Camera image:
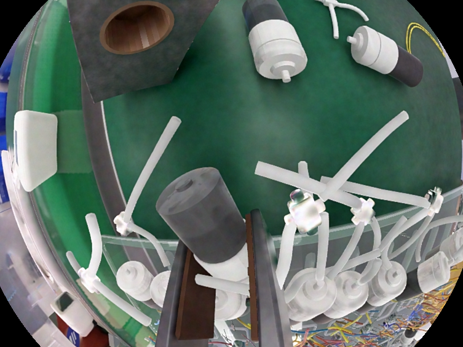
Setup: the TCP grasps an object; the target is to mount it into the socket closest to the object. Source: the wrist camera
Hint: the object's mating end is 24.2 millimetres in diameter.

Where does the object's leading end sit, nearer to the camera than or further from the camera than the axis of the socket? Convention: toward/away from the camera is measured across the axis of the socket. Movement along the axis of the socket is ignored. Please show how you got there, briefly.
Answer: Leading end at [182, 183], socket at [137, 30]
Gap along the axis ≈ 62.8 mm
Pushed straight in, it lands at [136, 34]
Its miss has a component of 3.6 px further from the camera
Scale that way ≈ 1.59 px/mm
Offset = 3.6 / 1.59 = 2.3 mm
=> further
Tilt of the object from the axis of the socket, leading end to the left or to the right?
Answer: left
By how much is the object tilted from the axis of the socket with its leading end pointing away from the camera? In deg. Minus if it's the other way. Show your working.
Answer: If it were straight, the object would be seen about 95° from end-on
It's seen about 112° from end-on
Its rear end leans 112 - 95 = 17° further from the camera, so its leading end points nearer to the camera
=> -17
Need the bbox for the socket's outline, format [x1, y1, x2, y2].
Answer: [104, 4, 169, 51]
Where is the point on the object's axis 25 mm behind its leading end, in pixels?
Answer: [215, 232]
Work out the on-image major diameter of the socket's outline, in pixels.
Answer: 68 px
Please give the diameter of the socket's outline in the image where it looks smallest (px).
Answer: 43 px
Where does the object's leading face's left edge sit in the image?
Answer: [154, 200]
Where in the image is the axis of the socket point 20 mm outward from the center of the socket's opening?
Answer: [145, 66]
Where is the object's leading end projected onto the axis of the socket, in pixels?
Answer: [184, 183]
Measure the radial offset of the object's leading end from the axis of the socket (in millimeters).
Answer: 2.3 mm
